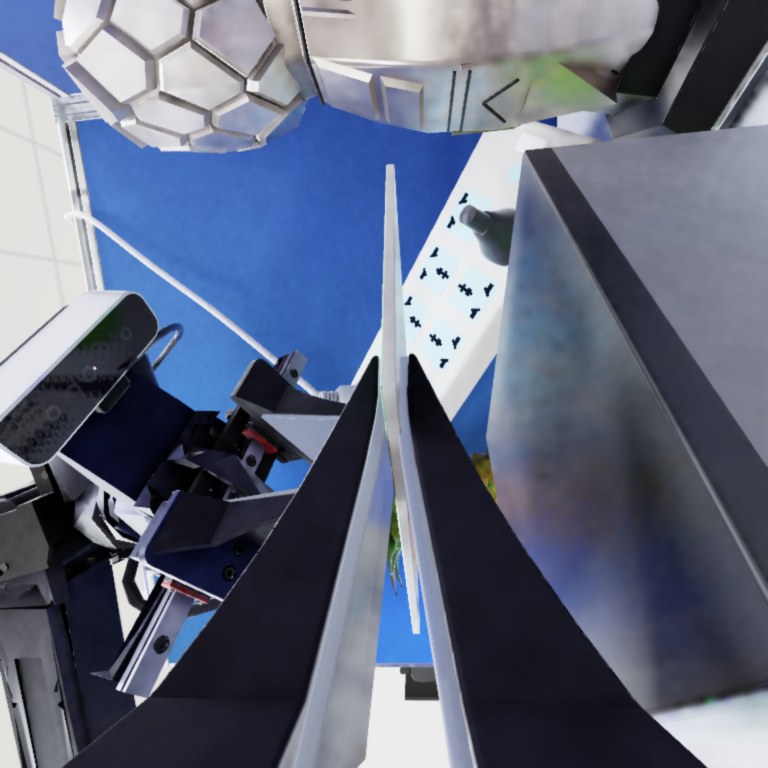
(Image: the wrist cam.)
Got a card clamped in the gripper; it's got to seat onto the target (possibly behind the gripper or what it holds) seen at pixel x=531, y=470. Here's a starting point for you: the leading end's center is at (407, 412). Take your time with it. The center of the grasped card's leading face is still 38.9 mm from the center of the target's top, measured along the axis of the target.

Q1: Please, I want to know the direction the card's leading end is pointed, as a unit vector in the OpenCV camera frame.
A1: [1.00, -0.05, -0.07]

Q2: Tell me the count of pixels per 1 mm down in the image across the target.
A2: 3.1

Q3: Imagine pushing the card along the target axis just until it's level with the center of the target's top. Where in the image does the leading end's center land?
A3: (531, 405)

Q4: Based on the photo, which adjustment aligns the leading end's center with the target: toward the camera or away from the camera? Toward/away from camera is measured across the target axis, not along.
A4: away

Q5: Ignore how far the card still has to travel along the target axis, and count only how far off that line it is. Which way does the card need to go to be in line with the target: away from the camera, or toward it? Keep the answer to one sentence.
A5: It needs to go away from the camera.

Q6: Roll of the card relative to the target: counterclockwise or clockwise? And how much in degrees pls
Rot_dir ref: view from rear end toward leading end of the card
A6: counterclockwise, 3°

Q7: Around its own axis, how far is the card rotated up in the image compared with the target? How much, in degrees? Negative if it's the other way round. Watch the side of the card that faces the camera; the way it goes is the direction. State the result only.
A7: 3

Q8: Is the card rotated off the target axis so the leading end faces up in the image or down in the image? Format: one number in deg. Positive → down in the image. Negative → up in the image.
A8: 0

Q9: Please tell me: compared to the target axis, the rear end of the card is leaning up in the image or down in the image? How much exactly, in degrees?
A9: 0°

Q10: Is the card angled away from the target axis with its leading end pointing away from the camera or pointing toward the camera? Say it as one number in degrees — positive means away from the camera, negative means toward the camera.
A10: 1

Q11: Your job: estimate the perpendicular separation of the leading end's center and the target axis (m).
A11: 0.0221 m
